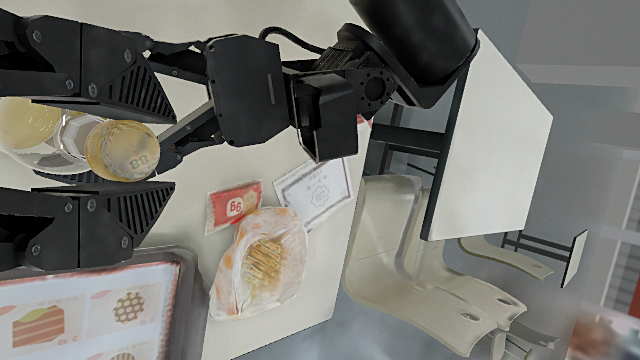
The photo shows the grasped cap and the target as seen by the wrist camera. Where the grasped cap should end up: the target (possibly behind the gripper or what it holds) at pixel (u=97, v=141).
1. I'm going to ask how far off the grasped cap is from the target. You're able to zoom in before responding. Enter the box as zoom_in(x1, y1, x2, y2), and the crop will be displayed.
zoom_in(60, 80, 170, 190)
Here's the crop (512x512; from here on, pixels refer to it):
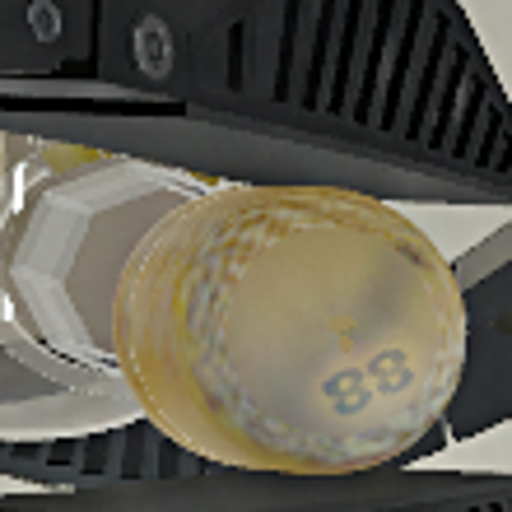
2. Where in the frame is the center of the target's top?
(174, 284)
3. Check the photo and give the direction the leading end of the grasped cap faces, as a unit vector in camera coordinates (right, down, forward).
[-0.78, -0.07, 0.62]
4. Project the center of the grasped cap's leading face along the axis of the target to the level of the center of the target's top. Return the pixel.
(200, 306)
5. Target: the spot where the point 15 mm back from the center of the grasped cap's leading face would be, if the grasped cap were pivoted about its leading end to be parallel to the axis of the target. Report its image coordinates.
(324, 349)
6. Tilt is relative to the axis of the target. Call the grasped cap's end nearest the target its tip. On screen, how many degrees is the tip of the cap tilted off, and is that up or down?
7.3°, down
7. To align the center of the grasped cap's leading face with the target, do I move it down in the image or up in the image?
up
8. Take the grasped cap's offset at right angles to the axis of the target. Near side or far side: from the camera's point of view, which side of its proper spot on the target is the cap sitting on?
Far side
